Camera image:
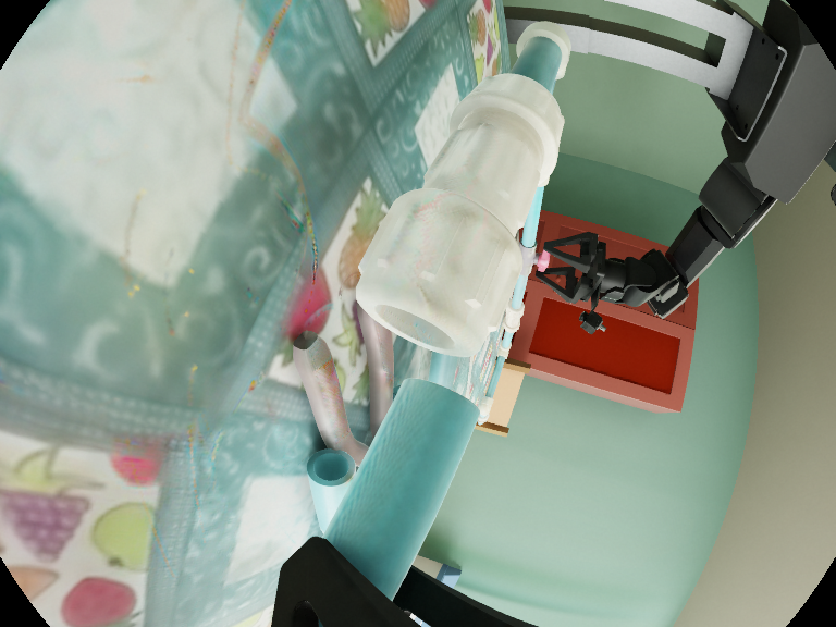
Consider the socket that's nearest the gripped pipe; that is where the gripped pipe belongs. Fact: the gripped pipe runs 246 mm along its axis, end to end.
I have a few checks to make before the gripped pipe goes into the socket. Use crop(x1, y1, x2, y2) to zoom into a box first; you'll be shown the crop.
crop(270, 277, 620, 627)
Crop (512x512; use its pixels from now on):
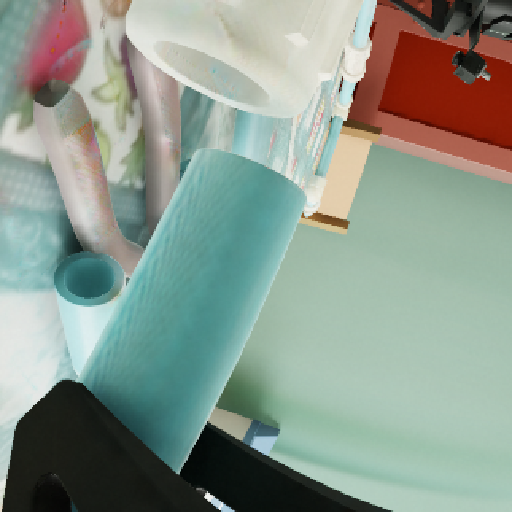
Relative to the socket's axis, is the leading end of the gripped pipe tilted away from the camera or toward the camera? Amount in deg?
Away, 10°
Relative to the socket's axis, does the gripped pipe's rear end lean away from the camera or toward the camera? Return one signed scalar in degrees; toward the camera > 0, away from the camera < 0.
10
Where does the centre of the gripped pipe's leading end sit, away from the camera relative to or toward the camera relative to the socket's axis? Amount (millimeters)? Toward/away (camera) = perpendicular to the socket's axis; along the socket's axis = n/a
Away, 2.8 mm
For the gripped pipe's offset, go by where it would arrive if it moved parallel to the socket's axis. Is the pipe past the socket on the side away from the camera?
Yes
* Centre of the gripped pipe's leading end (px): [252, 173]
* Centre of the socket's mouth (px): [210, 76]
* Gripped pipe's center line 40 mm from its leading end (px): [149, 385]
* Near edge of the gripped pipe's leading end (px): [265, 158]
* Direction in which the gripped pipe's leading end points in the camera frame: [0.42, -0.79, 0.45]
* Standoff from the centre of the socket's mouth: 11.7 mm
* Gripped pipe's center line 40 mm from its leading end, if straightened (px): [153, 375]
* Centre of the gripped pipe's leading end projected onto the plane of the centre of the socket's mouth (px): [279, 112]
